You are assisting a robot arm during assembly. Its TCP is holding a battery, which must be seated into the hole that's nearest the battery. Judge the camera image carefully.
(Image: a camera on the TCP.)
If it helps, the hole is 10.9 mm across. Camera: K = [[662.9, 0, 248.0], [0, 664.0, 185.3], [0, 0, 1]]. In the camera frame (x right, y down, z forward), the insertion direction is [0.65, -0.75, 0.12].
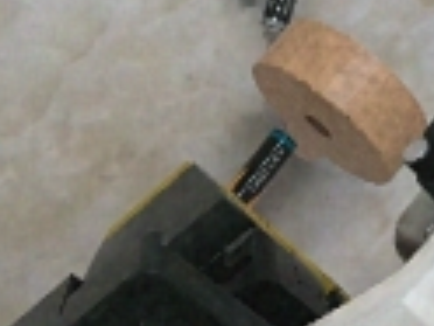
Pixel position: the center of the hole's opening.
[318, 126]
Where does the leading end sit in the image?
[286, 136]
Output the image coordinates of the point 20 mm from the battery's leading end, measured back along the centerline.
[248, 184]
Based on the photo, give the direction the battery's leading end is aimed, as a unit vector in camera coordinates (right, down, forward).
[0.61, -0.79, 0.13]
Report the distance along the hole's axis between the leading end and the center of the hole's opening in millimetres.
7.1 mm
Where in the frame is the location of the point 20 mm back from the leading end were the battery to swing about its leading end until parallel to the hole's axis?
[245, 182]
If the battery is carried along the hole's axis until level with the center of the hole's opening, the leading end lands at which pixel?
[300, 119]
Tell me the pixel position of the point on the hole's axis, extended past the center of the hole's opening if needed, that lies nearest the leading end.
[303, 143]
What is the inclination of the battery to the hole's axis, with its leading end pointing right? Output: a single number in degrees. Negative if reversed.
-3
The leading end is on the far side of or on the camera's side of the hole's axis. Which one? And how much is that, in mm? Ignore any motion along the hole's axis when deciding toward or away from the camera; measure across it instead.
Hard to tell from this view: somewhere between 2.0 mm to the far side and 20.0 mm to the far side. I'd look again from closer, or from another side.
